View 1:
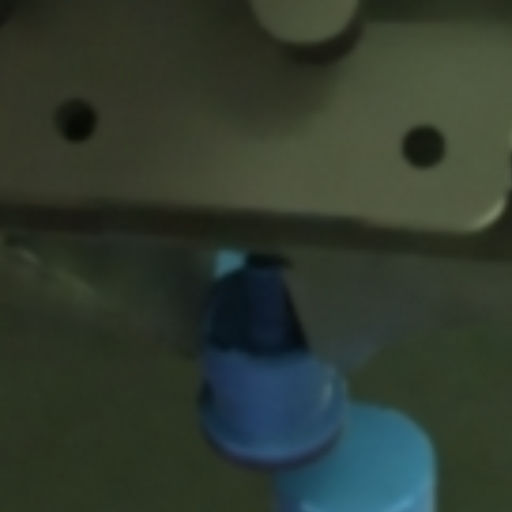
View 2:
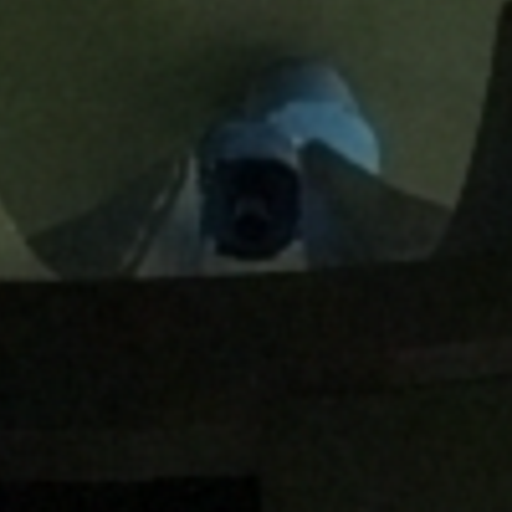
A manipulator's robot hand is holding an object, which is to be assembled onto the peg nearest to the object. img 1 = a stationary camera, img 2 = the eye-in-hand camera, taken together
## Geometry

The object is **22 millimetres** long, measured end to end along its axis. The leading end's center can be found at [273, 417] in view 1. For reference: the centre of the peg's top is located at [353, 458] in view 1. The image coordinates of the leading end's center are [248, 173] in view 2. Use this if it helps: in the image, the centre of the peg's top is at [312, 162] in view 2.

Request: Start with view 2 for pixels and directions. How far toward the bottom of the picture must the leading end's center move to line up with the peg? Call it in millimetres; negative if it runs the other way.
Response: -0.5
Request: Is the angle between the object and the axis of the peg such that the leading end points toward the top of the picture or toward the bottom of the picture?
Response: Up
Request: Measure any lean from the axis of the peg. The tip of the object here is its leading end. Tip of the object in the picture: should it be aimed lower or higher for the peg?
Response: lower
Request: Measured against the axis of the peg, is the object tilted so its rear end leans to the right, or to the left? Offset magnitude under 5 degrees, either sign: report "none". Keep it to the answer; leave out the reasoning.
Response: none
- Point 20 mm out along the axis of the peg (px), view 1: [351, 306]
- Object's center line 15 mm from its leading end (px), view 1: [267, 312]
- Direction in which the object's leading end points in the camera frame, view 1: [-0.03, 0.63, 0.78]
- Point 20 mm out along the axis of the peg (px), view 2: [321, 194]
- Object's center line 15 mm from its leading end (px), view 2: [250, 209]
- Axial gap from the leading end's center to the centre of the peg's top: 4.7 mm
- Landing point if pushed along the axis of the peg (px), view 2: [248, 166]
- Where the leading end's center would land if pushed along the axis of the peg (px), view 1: [275, 451]
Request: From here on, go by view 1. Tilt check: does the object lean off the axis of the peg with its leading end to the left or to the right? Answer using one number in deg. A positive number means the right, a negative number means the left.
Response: 0.7
